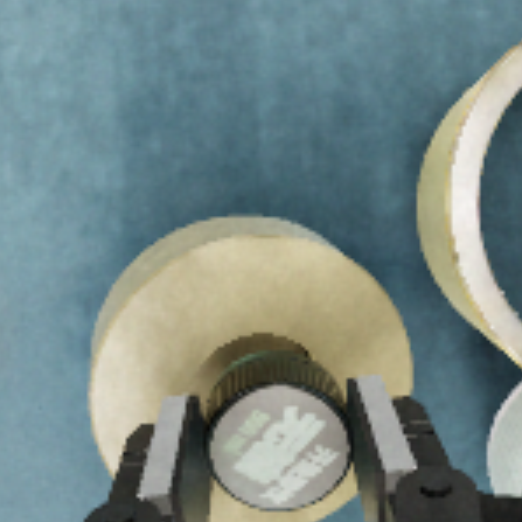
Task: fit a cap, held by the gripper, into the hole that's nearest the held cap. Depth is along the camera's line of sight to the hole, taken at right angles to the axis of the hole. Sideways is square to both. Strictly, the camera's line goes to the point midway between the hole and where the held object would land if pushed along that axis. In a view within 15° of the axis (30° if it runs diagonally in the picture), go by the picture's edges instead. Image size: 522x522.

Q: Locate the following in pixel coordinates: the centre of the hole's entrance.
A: x=258, y=401
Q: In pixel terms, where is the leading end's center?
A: x=276, y=414
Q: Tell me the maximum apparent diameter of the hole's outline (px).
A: 141
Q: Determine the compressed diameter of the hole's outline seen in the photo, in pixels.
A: 126
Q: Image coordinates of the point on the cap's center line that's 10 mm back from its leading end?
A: x=277, y=437
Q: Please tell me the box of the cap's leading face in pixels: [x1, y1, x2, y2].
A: [205, 349, 346, 474]
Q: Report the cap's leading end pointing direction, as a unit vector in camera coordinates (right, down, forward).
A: [-0.08, -0.41, 0.91]
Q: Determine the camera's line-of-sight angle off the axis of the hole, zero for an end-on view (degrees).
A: 26
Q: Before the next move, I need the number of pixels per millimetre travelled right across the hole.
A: 4.4
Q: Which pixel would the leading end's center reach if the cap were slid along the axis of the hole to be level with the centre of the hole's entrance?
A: x=267, y=399
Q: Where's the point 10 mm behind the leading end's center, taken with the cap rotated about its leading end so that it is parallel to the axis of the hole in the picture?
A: x=287, y=434
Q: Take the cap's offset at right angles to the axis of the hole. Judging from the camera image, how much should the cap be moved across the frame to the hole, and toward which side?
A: 2 mm toward the left
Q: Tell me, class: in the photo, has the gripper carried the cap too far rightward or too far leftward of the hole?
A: It has carried it too far rightward.
